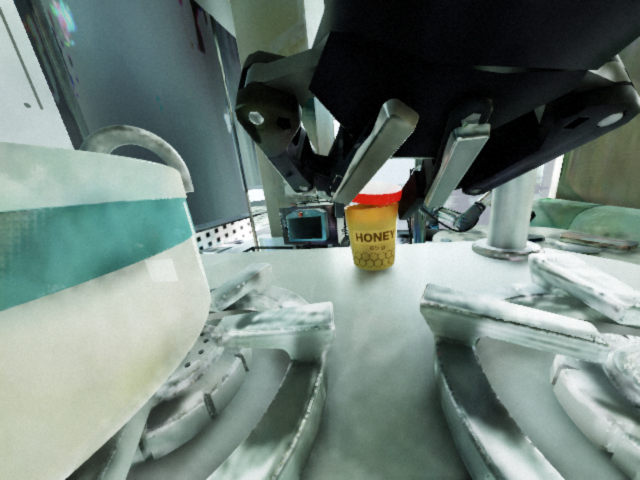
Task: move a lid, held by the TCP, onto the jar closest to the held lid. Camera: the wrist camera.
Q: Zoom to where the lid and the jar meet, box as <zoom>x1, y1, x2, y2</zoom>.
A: <zoom>280, 140, 400, 260</zoom>
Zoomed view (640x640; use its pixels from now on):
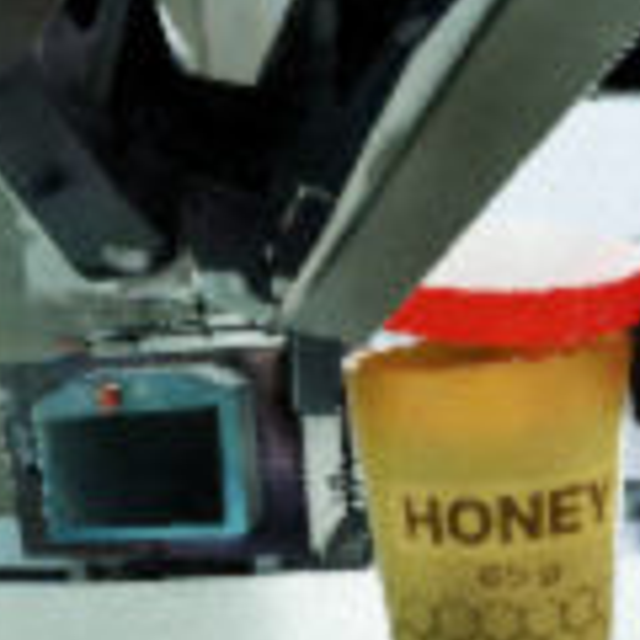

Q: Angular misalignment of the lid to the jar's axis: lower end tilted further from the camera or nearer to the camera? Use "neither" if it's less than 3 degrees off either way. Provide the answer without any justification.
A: further

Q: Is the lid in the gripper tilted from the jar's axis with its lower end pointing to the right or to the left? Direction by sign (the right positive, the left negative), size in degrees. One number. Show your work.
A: Lower end at (479, 298)
10 mm back along its center line: (485, 234)
If it were straight, that would be at (476, 233)
The difference has a component of 9.5 px to the right
At about 6.66 px/mm, that's 9.5 / 6.66 = 1.4 mm
Its back end leans asin(1.4 / 10) = 8° that way, so its lower end points to the left
Answer: -8
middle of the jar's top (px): (481, 346)
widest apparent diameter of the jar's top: 293 px
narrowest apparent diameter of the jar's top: 34 px
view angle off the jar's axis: 83 degrees
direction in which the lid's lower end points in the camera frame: [0.02, 0.89, 0.46]
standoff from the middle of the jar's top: 7.7 mm
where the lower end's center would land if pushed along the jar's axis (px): (481, 346)
